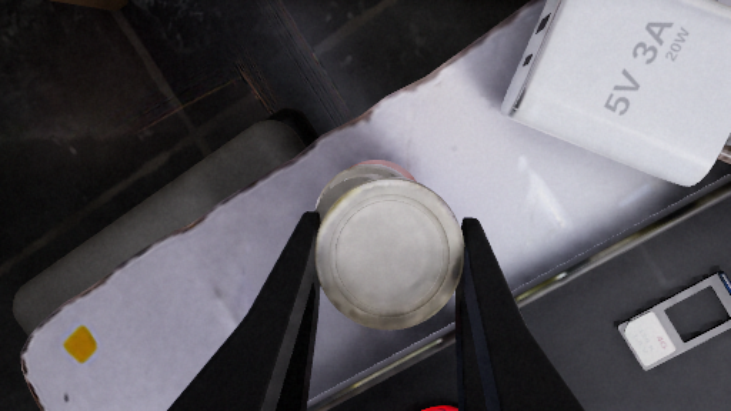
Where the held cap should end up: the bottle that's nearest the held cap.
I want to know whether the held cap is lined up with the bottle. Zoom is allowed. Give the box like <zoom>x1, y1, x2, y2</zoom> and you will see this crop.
<zoom>270, 120, 520, 370</zoom>
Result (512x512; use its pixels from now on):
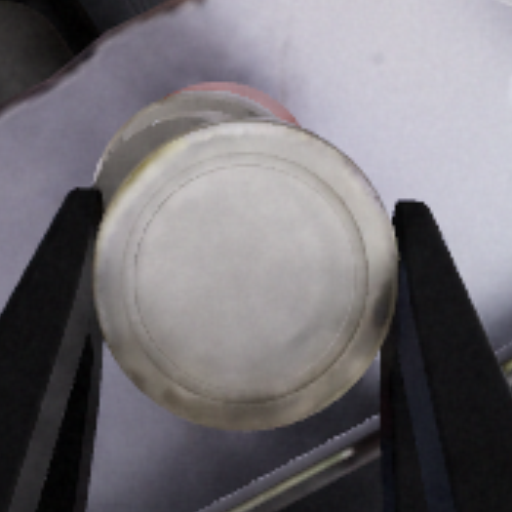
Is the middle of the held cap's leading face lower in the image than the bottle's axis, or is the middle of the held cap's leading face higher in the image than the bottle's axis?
Lower
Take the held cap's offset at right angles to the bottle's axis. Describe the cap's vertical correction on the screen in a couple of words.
Move it up
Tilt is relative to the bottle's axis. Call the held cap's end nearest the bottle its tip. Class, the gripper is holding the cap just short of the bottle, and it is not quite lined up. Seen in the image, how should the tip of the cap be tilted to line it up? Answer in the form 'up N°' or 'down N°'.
up 4.0°
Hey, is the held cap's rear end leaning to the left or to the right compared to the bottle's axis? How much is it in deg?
3.7° right
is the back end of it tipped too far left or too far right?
right
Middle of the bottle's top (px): [190, 224]
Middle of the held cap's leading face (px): [245, 261]
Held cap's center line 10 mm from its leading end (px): [243, 278]
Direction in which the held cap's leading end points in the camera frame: [0.06, -0.10, 0.99]
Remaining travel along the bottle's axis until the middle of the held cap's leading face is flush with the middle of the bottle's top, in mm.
Unclear when looking along the axis: about 0 to 6 mm. A look from the side would help.
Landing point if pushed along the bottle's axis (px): [248, 253]
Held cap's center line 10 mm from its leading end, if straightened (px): [237, 284]
